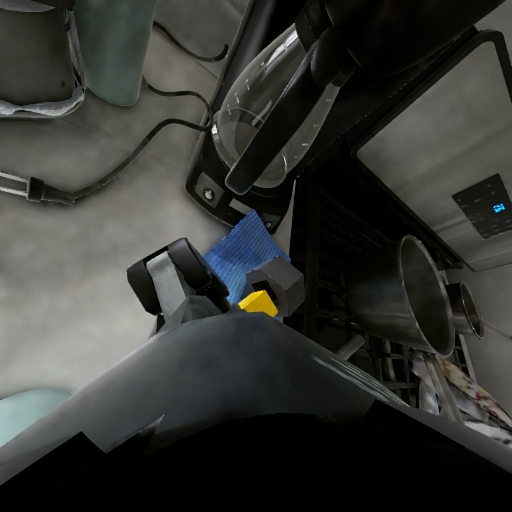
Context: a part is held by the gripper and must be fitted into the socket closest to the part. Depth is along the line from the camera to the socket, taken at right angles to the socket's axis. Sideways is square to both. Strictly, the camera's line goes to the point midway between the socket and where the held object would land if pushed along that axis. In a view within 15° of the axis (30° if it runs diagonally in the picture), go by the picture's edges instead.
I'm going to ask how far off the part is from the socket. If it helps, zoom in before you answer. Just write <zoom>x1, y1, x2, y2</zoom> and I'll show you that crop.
<zoom>230, 260, 330, 360</zoom>
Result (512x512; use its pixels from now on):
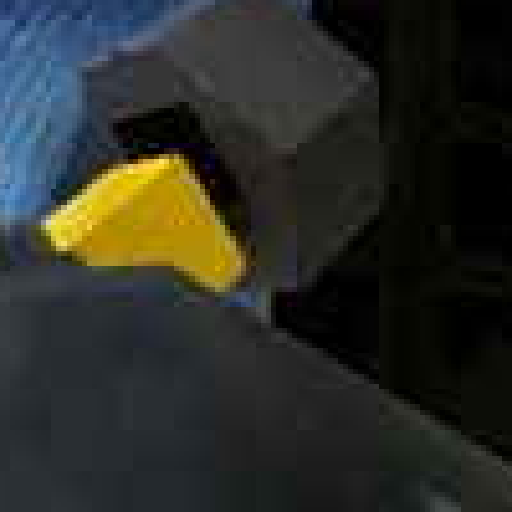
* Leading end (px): (178, 214)
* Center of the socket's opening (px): (182, 175)
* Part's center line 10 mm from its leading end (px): (146, 242)
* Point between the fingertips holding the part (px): (43, 348)
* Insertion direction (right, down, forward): [0.69, -0.42, 0.59]
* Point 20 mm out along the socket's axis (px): (118, 228)
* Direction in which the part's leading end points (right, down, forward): [0.69, -0.43, 0.59]
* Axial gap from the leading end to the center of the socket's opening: 10 mm
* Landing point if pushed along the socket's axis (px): (208, 188)
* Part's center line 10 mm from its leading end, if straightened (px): (145, 242)

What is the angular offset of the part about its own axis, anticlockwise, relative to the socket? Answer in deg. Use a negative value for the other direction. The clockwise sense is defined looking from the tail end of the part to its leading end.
1

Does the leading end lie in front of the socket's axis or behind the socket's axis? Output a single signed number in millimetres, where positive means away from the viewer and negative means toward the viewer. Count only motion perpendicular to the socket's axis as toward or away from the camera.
-5
